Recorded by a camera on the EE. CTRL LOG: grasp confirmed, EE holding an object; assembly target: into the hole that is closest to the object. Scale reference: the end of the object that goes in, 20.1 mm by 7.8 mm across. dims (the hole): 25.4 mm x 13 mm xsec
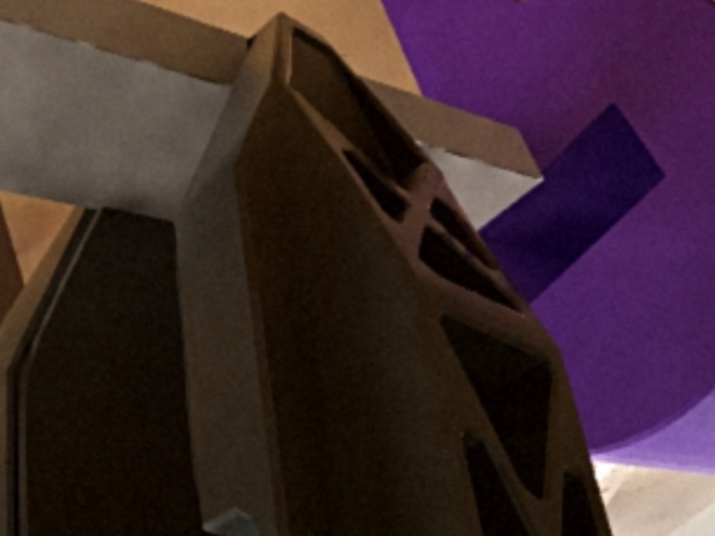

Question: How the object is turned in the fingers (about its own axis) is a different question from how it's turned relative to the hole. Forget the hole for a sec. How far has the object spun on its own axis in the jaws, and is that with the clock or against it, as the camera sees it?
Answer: 1.7 degrees against the clock
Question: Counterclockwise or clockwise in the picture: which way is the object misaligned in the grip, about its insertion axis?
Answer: counterclockwise
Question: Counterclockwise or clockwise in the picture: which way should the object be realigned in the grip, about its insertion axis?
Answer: clockwise
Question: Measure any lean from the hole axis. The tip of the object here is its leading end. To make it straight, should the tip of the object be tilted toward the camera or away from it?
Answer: The tip should be tilted 4.1° toward the camera.
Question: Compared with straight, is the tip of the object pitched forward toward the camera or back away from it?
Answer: The tip is pitched back away from the camera.
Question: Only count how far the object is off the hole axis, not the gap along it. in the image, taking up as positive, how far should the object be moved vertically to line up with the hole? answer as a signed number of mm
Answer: +3 mm
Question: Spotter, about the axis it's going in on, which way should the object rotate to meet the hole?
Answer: Counterclockwise
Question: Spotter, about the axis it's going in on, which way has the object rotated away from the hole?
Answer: Clockwise
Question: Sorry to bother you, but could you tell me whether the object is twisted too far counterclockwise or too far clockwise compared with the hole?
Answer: Clockwise
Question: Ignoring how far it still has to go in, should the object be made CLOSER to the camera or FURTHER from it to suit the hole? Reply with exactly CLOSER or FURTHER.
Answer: CLOSER
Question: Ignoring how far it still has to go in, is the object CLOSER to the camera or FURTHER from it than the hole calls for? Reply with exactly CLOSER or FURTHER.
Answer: FURTHER
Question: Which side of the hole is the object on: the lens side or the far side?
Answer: the far side
